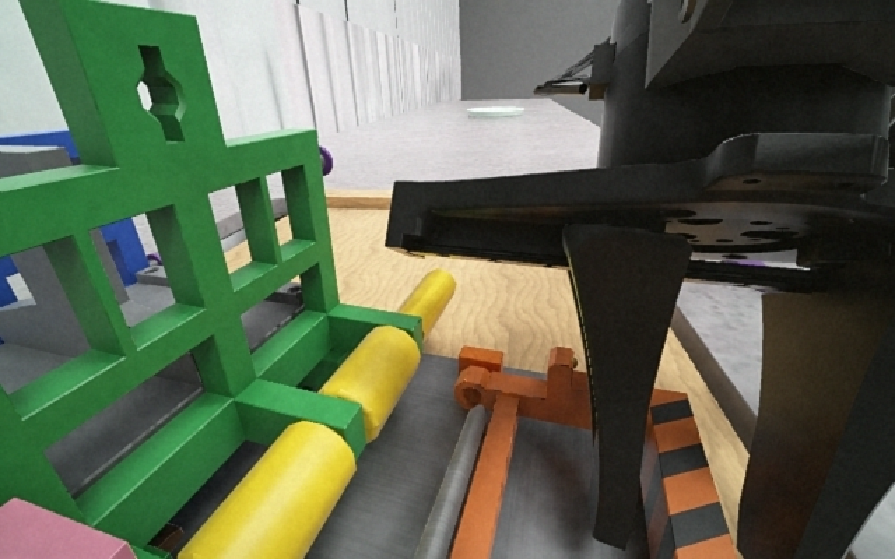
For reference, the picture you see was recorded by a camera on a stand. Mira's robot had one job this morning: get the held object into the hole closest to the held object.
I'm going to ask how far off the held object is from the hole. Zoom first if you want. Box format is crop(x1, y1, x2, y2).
crop(430, 350, 570, 490)
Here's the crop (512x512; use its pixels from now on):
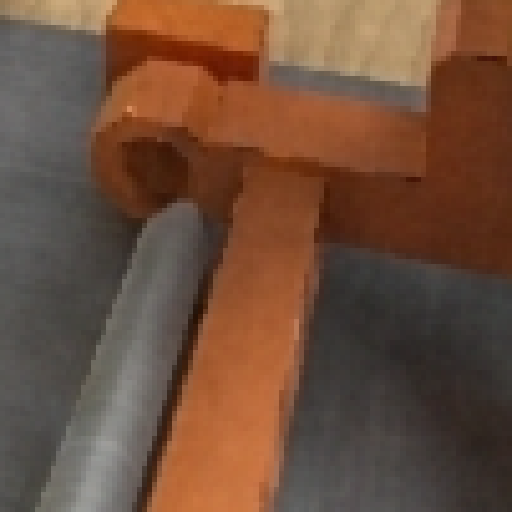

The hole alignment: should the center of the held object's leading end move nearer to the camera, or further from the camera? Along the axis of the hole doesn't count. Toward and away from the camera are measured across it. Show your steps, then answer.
Leading end at (185, 211), hole at (153, 171)
Gap along the axis ≈ 7.3 mm
Pushed straight in, it lands at (202, 158)
Its miss has a component of 30.2 px nearer to the camera
Scale that way ≈ 7.71 px/mm
Offset = 30.2 / 7.71 = 3.9 mm
So: Further

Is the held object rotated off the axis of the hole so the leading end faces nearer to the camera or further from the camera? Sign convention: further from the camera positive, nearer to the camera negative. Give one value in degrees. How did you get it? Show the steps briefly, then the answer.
If it were straight, the held object would be seen about 45° from end-on
It's seen about 33° from end-on
Its rear end leans 45 - 33 = 12° nearer to the camera, so its leading end points further from the camera
So: 12
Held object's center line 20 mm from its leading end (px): (140, 346)
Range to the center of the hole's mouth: 15.0 cm
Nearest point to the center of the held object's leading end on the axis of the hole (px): (134, 224)
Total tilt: 12°
